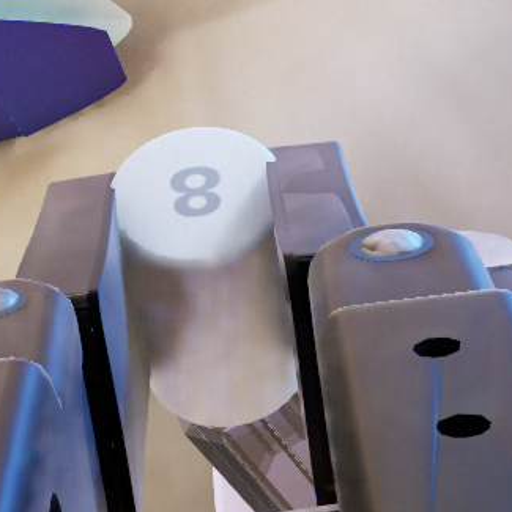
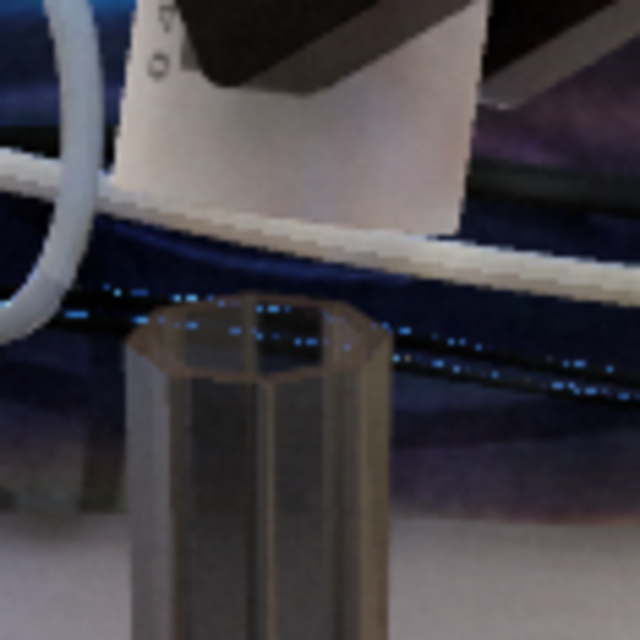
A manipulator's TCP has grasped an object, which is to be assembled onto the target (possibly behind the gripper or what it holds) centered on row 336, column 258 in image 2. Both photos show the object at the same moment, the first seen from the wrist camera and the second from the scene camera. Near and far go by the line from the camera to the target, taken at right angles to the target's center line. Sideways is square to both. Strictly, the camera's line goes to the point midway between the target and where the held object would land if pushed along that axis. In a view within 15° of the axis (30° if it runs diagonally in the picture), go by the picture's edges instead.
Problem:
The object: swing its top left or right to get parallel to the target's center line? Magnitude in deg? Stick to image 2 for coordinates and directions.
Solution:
left, 8 degrees
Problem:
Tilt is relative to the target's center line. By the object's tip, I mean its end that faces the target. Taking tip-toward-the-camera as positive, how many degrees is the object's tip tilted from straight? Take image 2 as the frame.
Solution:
15 degrees
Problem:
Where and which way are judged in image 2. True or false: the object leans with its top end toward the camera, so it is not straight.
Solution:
False
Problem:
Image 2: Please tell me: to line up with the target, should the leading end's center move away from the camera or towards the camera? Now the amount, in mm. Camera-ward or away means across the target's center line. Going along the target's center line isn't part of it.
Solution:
towards, 2 mm
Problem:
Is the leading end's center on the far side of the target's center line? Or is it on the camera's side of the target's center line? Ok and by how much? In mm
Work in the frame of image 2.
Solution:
far side, 2 mm
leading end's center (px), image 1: (226, 354)
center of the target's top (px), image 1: (226, 387)
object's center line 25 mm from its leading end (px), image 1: (199, 208)
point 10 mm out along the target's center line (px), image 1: (189, 343)
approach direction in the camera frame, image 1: [0.41, 0.61, 0.68]
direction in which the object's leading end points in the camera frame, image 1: [0.13, 0.70, 0.71]
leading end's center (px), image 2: (284, 209)
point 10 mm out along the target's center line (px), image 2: (257, 149)
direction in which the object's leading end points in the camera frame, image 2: [-0.14, 0.98, 0.15]
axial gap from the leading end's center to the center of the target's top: 6 mm
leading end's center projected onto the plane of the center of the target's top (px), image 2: (284, 321)
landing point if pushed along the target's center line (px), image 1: (248, 380)
